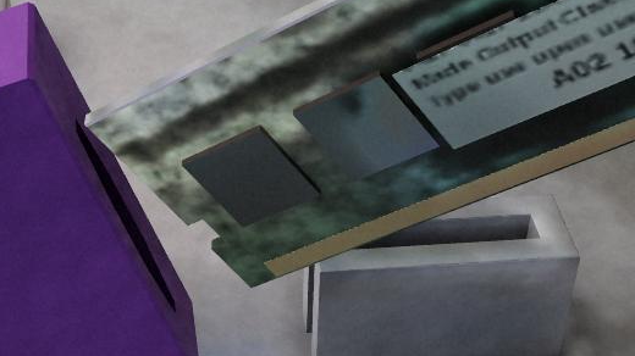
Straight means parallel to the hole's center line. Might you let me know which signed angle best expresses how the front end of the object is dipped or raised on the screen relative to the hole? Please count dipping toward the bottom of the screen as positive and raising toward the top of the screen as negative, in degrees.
+6.0°

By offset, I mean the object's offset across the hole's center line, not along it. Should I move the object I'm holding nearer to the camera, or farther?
I should move it farther.

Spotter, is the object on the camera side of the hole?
Yes

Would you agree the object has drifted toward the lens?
Yes

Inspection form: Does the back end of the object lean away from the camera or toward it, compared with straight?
The back end leans 17.7° toward the camera.
